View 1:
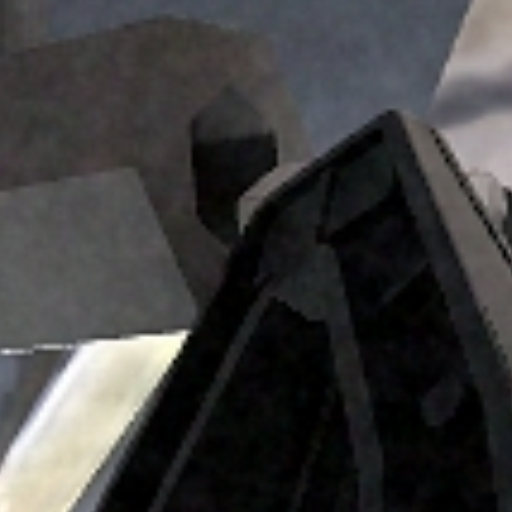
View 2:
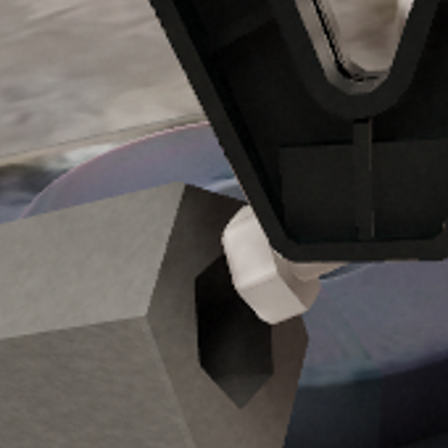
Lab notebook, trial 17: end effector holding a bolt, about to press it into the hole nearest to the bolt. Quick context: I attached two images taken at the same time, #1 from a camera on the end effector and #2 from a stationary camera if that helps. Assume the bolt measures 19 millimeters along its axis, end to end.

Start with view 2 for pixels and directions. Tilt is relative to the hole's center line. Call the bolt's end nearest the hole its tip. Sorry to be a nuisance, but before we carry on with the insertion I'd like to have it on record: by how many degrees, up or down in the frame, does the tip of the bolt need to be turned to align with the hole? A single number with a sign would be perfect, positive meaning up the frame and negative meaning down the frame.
+12°

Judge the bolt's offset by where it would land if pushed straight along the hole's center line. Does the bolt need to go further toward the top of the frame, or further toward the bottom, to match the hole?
Further toward the bottom

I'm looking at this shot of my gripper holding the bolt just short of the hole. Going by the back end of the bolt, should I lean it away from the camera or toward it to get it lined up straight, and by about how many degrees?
Toward the camera, 8°

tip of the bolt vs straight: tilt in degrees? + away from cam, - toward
-8°

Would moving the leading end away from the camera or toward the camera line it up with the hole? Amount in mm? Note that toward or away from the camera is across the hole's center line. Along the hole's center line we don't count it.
away, 2.8 mm

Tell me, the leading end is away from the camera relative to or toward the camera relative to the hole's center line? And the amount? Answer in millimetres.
toward, 2.8 mm
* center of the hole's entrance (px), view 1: [237, 172]
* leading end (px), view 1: [277, 234]
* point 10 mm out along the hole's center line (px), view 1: [354, 152]
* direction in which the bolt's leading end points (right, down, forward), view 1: [-0.74, 0.10, 0.67]
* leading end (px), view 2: [249, 270]
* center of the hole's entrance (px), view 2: [235, 328]
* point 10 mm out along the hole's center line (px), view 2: [338, 314]
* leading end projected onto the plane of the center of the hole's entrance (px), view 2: [209, 277]
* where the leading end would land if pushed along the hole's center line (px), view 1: [232, 241]

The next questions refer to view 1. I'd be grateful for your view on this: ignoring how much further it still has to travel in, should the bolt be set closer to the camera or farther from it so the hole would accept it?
farther

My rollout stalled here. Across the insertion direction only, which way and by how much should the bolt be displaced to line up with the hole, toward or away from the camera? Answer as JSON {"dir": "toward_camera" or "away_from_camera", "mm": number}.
{"dir": "away_from_camera", "mm": 2.2}
